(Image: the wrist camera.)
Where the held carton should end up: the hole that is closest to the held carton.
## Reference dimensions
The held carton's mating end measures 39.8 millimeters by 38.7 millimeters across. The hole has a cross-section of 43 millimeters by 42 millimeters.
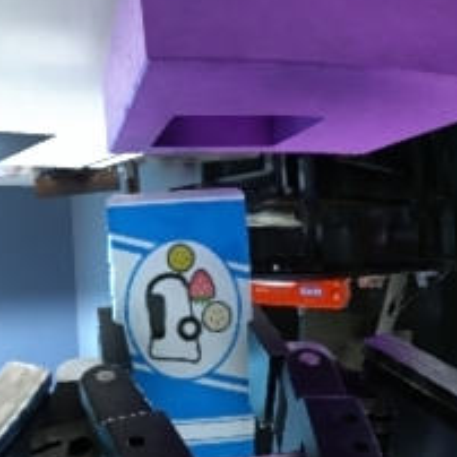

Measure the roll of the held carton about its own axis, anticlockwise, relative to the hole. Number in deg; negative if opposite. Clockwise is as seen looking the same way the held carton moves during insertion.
+6
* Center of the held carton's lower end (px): (170, 197)
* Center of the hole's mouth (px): (232, 132)
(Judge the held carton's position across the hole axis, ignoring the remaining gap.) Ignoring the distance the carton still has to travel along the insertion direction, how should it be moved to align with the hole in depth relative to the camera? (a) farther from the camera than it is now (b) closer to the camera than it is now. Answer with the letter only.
b
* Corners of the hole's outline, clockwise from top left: (174, 114), (330, 116), (273, 146), (148, 148)
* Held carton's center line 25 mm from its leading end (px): (176, 280)
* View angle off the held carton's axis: 85°
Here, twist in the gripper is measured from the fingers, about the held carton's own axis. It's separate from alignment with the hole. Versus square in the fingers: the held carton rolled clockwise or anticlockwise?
Anticlockwise
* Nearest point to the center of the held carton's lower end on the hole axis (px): (236, 190)
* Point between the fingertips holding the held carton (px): (174, 326)
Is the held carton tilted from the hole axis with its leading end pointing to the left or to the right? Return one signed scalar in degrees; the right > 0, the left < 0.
-1
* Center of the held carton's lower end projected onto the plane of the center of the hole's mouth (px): (166, 143)
